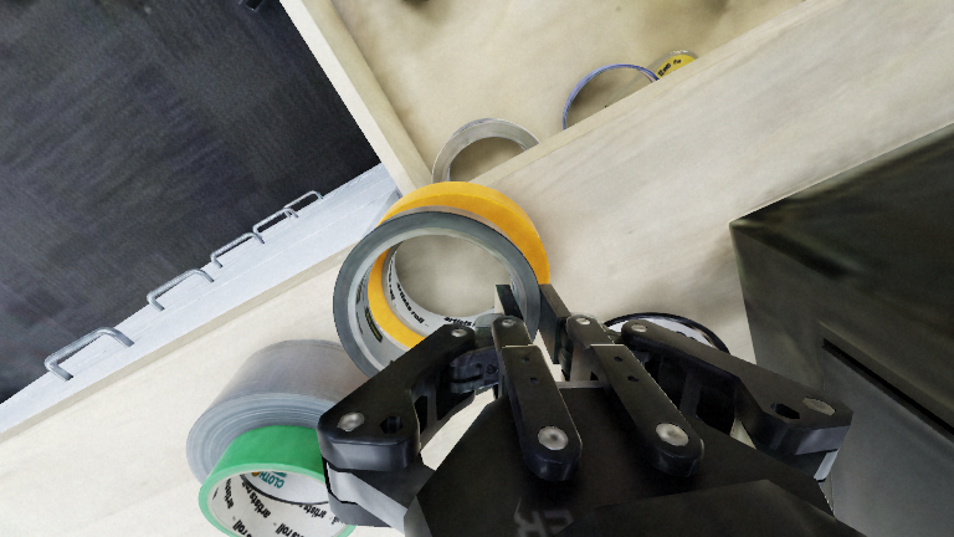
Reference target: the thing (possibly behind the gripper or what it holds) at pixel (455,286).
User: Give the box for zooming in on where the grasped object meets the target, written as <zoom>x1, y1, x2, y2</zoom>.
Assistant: <zoom>260, 100, 620, 460</zoom>
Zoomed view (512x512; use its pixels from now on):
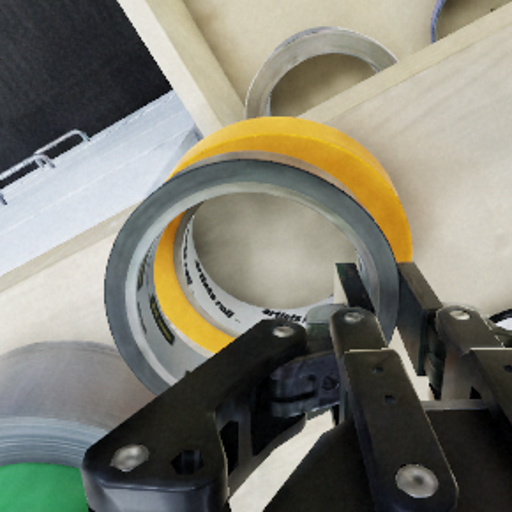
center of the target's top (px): (278, 265)
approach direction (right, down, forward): [-0.03, -0.46, 0.89]
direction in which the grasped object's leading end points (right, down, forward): [-0.06, -0.29, 0.95]
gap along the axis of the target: 14 mm
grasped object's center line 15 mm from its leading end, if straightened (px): (254, 302)
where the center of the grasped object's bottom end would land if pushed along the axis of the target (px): (259, 260)
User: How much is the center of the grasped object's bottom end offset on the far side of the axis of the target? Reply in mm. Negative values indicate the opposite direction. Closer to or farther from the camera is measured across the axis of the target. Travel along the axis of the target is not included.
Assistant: -2
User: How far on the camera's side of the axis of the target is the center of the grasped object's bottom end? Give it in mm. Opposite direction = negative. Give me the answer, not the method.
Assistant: +2
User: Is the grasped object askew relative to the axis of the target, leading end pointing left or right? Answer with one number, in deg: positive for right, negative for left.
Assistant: 0
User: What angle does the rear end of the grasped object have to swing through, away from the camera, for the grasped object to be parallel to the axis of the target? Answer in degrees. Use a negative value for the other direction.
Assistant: +10
